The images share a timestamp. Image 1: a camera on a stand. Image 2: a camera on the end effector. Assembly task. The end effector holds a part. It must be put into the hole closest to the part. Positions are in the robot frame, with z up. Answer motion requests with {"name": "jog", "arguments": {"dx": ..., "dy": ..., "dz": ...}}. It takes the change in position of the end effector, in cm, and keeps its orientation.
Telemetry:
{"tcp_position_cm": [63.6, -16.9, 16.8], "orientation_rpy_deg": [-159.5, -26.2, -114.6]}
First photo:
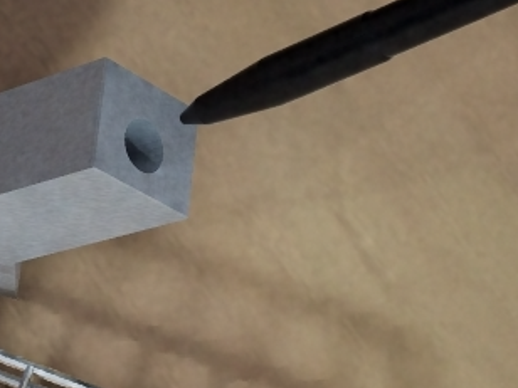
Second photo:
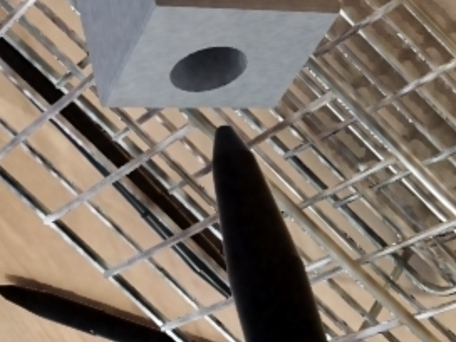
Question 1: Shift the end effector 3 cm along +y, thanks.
{"name": "jog", "arguments": {"dx": 0.0, "dy": 3.0, "dz": 0.0}}
